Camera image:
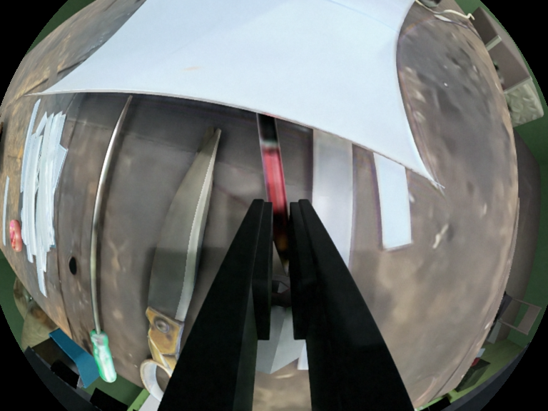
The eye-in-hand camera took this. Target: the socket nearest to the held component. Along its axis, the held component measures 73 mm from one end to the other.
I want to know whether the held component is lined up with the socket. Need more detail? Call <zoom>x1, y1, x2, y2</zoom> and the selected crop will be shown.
<zoom>210, 170, 340, 300</zoom>
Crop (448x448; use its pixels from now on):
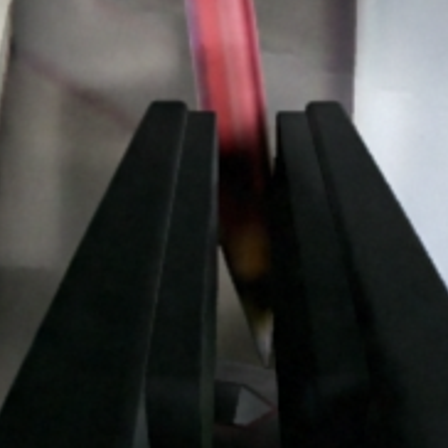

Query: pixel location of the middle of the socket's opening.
[213, 399]

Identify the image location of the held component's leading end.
[265, 365]

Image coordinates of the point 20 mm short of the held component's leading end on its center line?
[244, 197]

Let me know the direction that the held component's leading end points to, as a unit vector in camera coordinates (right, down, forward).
[0.13, 0.99, 0.04]

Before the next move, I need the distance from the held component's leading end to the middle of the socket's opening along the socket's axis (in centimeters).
0.16 cm

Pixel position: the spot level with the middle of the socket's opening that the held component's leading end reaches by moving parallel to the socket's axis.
[262, 378]

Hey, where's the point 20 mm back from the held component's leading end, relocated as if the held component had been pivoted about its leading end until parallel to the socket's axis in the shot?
[298, 197]

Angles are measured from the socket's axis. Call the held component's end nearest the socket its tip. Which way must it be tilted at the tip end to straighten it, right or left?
left

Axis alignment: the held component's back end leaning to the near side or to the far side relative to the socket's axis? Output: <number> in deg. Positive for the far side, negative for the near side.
-6

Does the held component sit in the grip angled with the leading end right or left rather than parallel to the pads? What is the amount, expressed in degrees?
right, 8°

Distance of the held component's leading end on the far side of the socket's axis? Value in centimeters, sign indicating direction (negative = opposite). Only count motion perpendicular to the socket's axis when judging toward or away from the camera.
0.96

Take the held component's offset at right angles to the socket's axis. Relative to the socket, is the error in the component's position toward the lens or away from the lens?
Away from the lens

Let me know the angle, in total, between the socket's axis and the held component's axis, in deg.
18°

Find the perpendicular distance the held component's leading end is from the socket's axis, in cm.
1.07 cm
